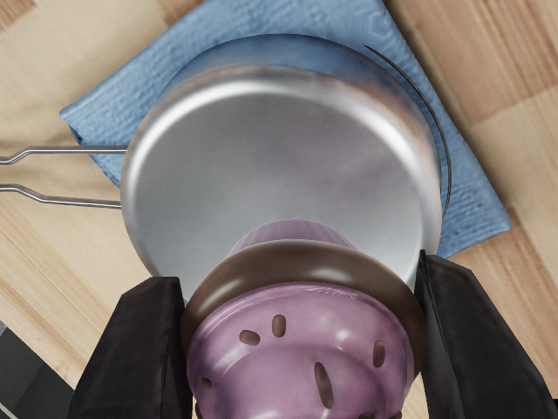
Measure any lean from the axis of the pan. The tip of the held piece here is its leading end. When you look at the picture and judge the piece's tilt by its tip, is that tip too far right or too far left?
The tip is too far left.

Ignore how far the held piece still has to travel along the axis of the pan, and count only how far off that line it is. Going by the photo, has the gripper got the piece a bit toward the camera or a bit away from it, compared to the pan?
A bit toward the camera, 7.2 mm.

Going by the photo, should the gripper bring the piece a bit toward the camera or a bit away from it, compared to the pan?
A bit away from the camera, 7.2 mm.

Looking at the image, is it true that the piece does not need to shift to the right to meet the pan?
Yes

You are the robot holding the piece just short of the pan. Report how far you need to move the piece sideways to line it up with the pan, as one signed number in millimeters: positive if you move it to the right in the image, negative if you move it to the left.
-7.2 mm
